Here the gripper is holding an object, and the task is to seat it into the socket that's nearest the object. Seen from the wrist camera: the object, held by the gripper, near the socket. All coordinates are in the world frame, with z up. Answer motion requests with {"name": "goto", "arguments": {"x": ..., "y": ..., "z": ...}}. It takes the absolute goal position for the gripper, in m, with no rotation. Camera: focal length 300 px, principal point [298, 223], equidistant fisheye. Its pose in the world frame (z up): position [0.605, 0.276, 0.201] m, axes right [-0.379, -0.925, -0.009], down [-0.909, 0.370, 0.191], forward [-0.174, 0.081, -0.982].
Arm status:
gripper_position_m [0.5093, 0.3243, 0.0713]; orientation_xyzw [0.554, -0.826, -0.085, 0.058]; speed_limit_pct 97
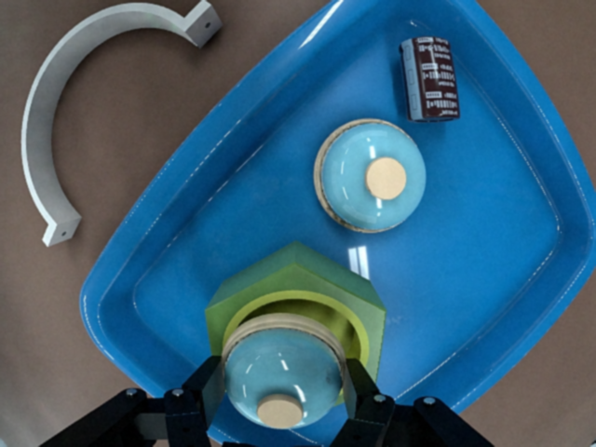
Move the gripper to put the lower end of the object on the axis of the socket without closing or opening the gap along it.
{"name": "goto", "arguments": {"x": 0.5108, "y": 0.3169, "z": 0.0713}}
